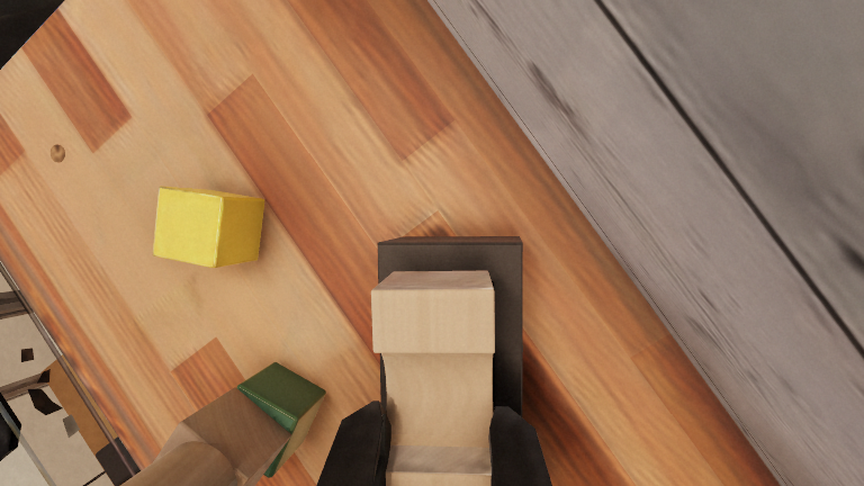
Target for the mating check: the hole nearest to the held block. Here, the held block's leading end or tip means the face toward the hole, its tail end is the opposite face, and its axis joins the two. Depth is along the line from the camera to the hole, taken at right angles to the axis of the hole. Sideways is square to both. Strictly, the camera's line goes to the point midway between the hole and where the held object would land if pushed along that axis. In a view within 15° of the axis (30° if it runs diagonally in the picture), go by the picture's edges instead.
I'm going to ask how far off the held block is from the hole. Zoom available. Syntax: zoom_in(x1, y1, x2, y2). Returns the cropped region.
zoom_in(190, 66, 610, 486)
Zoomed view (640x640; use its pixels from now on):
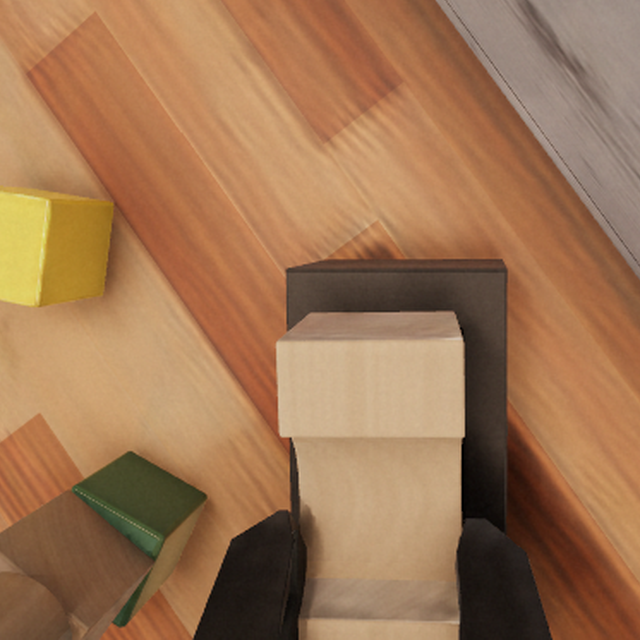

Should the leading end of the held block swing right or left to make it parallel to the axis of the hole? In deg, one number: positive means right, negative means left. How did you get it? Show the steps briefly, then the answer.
Leading end at [384, 460]
20 mm back along its center line: [377, 503]
If it were straight, that would be at [367, 501]
The difference has a component of 10.3 px right
At about 5.91 px/mm, that's 10.3 / 5.91 = 1.7 mm
Its tail end leans asin(1.7 / 20) = 5° that way, so its leading end points left
Answer: 5

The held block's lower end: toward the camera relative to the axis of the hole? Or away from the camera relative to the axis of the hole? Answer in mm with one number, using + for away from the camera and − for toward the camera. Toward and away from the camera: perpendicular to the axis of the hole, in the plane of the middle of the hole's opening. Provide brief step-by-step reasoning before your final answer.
Leading end at [384, 460], hole at [390, 469]
Gap along the axis ≈ 13.7 mm
Pushed straight in, it lands at [394, 438]
Its miss has a component of 29.7 px toward the camera
Scale that way ≈ 4.32 px/mm
Offset = 29.7 / 4.32 = 6.9 mm
Answer: -6.9

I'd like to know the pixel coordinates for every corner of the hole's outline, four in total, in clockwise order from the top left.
[316, 325], [463, 327], [464, 614], [321, 601]

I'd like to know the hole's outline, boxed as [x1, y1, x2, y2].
[316, 325, 464, 614]

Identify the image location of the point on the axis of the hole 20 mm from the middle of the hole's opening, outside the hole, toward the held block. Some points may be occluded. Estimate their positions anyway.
[375, 507]

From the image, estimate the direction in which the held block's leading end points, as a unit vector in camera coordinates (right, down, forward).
[0.09, -0.08, 0.99]
